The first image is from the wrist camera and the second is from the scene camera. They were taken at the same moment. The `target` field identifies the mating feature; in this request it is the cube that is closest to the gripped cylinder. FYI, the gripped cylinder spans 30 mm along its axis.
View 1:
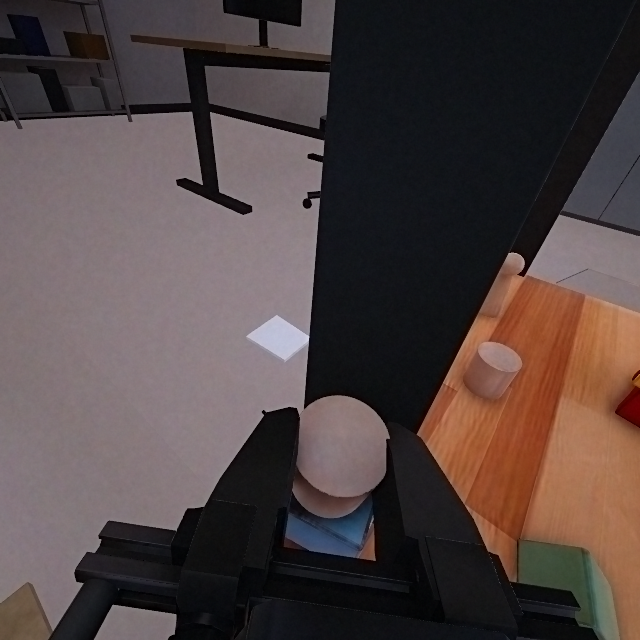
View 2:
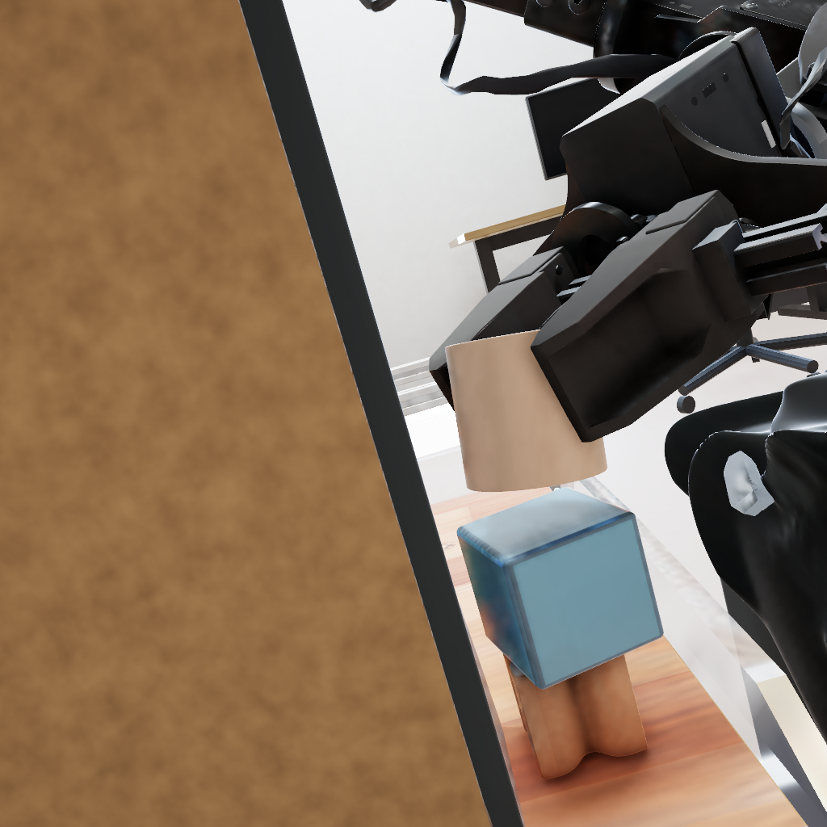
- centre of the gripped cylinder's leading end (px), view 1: [329, 471]
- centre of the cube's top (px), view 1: [337, 488]
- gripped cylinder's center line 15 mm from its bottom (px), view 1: [335, 457]
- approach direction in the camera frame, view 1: [-0.08, 0.77, 0.63]
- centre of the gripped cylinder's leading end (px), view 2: [536, 477]
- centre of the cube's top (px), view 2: [539, 519]
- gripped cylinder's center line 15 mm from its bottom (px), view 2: [525, 406]
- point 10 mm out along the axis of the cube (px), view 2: [527, 476]
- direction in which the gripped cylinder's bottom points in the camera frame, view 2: [0.16, 0.99, 0.05]
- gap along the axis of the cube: 10.3 mm
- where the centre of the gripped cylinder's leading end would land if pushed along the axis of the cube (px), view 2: [548, 523]
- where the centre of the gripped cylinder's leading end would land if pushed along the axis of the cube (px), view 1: [326, 484]
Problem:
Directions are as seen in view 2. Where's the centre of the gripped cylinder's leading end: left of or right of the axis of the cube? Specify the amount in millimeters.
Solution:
1.7 mm right
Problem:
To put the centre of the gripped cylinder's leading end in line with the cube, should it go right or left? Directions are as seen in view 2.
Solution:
left
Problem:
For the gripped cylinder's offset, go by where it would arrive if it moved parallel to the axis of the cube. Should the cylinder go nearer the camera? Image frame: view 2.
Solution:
No
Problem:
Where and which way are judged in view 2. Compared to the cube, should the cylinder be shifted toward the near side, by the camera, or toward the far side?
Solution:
Toward the far side, 3.8 mm.
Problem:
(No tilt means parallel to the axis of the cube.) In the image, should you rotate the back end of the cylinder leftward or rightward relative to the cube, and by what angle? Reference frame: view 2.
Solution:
Leftward, 6°
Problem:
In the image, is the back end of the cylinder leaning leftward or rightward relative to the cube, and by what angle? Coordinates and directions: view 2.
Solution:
Rightward, 6°
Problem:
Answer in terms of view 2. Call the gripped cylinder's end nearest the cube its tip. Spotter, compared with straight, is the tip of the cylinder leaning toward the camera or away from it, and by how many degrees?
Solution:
Toward the camera, 8°
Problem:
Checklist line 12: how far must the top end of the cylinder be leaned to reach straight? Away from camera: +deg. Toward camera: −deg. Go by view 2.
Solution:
-8°
